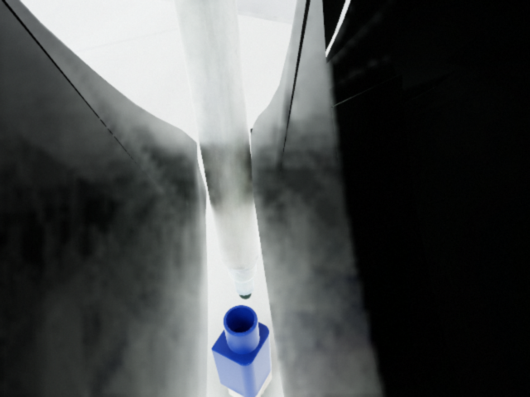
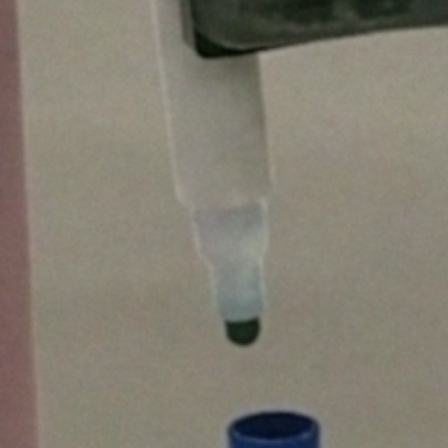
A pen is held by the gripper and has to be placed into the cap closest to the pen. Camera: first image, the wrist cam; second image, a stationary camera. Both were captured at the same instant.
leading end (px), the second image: (244, 346)
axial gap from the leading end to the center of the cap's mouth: 7.5 mm
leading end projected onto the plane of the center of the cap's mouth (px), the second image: (248, 420)
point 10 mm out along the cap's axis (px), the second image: (269, 326)
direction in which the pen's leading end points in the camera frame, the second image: [0.12, 0.91, 0.41]
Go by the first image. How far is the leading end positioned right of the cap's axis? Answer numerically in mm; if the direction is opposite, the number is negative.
+2.2
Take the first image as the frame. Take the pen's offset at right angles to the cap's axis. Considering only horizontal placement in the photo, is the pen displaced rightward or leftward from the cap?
It's displaced rightward.
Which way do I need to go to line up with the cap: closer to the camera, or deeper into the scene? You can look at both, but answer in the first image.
Closer to the camera.
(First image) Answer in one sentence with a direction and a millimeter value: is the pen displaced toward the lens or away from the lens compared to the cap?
It is displaced 1.8 mm away from the lens.
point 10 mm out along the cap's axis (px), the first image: (237, 298)
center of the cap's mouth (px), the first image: (240, 319)
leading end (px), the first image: (245, 296)
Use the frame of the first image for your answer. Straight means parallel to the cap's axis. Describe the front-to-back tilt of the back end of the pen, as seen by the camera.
Leaning away from the camera
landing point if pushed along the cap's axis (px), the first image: (247, 312)
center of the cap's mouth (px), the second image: (273, 425)
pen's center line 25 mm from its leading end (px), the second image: (213, 98)
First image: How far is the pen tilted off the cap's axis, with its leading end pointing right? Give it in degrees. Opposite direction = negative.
0
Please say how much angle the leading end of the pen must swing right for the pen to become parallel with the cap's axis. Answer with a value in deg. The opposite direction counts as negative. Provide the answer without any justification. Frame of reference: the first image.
0
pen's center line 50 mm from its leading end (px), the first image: (222, 129)
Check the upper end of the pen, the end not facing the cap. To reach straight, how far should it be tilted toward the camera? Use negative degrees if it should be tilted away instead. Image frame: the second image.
-2°
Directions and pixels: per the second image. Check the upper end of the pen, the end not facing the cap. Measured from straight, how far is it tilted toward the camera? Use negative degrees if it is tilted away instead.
2°
